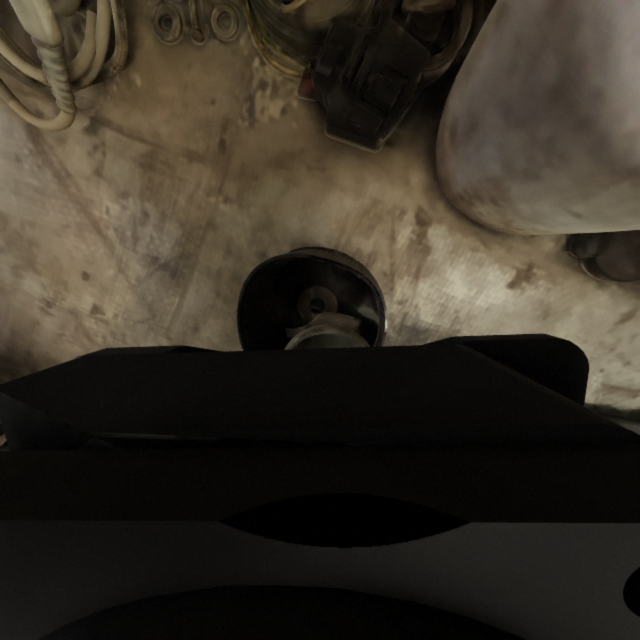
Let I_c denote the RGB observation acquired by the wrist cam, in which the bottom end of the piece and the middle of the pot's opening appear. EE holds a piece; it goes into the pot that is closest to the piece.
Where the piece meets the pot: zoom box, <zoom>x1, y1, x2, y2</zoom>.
<zoom>90, 160, 480, 550</zoom>
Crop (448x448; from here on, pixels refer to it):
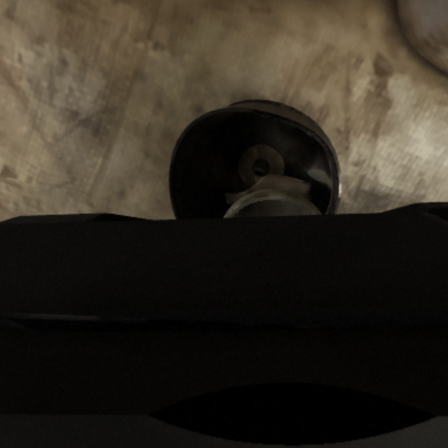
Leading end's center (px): (272, 237)
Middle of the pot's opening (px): (249, 198)
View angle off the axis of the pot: 17 degrees
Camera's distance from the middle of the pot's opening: 11.9 cm
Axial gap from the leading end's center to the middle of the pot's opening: 4.6 mm
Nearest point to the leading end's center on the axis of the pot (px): (248, 201)
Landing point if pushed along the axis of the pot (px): (272, 233)

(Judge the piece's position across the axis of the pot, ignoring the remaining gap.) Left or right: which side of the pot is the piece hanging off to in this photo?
right

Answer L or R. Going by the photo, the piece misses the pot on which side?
R

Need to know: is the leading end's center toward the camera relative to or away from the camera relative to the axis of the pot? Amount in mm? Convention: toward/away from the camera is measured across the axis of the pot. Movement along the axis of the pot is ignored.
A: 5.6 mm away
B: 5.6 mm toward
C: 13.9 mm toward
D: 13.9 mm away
D

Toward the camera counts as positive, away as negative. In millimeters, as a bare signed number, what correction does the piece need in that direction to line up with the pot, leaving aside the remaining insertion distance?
13.9

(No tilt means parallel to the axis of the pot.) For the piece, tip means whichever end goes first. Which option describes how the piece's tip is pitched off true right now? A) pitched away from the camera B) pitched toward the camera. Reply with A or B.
B
